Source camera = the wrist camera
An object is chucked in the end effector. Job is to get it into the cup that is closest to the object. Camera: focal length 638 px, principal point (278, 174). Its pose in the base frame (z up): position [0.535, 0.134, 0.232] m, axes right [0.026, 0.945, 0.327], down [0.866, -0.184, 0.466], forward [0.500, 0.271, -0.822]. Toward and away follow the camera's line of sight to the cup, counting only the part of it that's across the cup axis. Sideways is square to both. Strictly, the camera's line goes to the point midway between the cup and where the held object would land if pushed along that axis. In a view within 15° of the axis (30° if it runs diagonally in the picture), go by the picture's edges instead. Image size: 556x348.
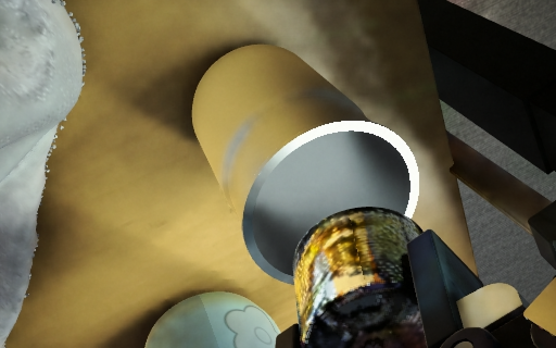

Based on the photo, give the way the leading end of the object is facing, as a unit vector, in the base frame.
[-0.06, 0.27, -0.96]

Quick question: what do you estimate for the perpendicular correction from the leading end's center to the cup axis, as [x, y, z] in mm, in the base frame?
[-2.8, 1.7, 0.0]

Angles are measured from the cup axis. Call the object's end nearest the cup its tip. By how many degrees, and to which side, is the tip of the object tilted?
15° to the right

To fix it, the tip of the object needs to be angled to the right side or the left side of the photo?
It needs to be angled to the left side.

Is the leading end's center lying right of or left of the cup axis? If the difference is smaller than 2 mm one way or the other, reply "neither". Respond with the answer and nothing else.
Left

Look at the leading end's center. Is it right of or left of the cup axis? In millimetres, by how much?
Left, 3 mm

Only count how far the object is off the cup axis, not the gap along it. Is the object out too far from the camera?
Yes

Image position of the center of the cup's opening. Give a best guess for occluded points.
(333, 207)

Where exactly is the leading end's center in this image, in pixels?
(360, 260)

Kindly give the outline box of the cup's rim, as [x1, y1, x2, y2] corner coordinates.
[252, 129, 409, 277]

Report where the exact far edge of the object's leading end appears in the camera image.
(390, 301)

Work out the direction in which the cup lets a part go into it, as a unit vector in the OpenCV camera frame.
[-0.33, -0.47, 0.82]

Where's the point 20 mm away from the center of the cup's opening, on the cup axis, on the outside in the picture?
(362, 244)

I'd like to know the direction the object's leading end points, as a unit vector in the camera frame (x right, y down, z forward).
[-0.06, -0.55, 0.83]

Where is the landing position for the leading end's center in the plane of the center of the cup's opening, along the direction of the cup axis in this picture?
(328, 216)

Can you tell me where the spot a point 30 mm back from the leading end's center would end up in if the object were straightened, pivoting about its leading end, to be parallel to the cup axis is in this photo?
(416, 334)

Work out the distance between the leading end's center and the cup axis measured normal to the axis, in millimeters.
3 mm
